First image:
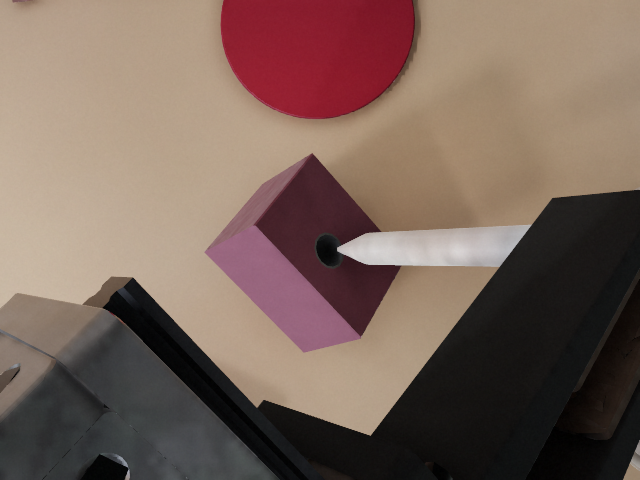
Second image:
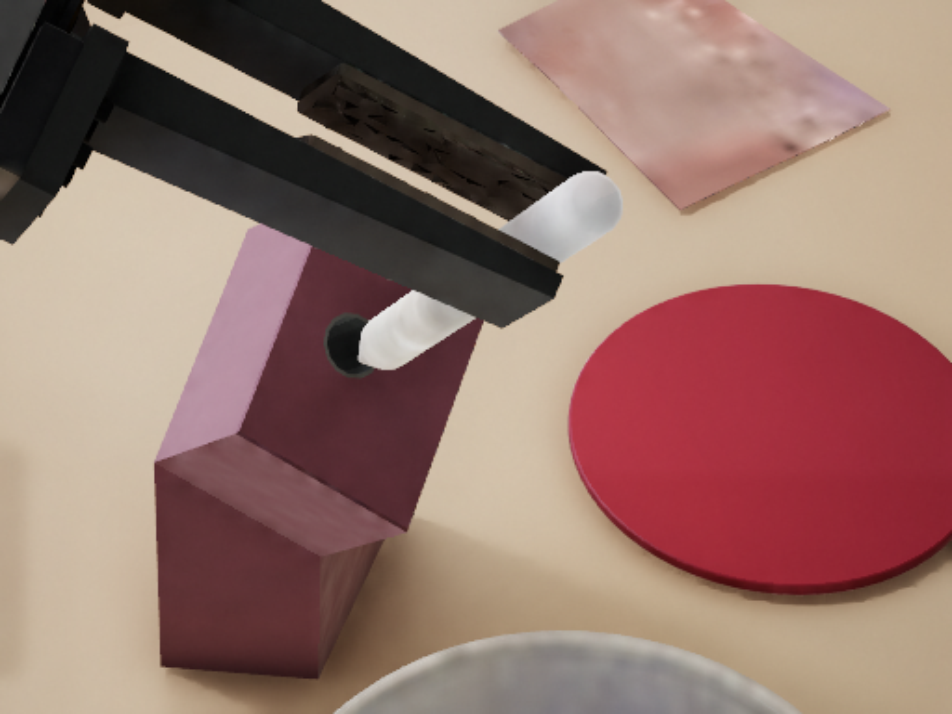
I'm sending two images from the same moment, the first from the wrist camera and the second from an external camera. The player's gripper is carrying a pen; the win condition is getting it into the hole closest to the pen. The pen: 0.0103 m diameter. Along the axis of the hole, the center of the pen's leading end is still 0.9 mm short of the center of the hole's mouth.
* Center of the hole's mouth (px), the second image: x=352, y=345
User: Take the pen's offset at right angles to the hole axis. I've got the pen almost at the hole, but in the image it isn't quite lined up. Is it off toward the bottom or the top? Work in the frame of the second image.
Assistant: bottom
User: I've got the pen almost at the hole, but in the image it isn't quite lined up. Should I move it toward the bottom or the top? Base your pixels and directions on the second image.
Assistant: top
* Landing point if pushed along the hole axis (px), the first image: x=336, y=250
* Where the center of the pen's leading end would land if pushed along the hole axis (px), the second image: x=359, y=360
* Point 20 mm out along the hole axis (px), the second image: x=408, y=324
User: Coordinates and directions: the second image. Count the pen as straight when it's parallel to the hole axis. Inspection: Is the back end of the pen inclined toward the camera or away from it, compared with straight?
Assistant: The back end is inclined 15° toward the camera.
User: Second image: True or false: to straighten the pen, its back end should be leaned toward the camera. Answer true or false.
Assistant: false
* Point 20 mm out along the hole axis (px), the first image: x=368, y=234
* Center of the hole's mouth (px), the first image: x=329, y=250
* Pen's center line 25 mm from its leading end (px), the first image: x=384, y=248
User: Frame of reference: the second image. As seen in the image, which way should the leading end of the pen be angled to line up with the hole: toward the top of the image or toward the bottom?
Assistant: top
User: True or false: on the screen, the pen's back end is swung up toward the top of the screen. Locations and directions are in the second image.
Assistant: True
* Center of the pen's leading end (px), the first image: x=337, y=249
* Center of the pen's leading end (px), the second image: x=361, y=359
